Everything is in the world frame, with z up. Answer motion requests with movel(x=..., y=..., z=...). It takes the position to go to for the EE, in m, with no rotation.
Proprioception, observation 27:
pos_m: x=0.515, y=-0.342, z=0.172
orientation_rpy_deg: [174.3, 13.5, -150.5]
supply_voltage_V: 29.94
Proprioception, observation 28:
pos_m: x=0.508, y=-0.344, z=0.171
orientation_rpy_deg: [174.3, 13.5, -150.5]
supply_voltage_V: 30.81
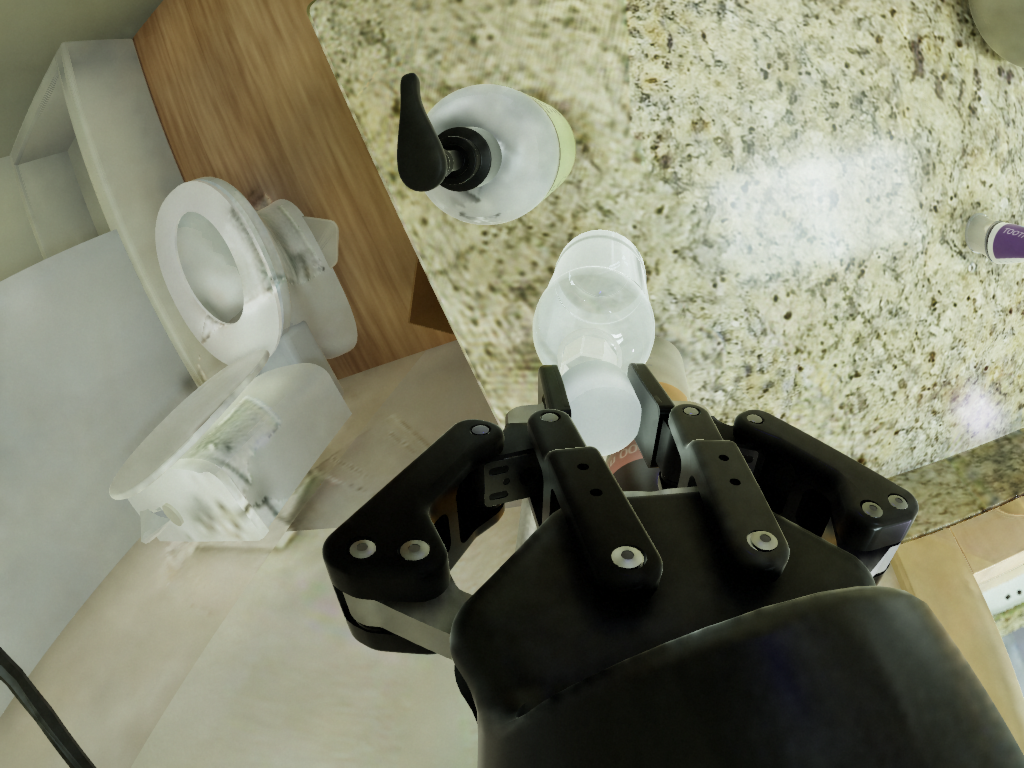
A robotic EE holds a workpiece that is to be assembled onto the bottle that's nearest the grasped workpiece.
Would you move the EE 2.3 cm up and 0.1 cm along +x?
movel(x=0.509, y=-0.344, z=0.194)
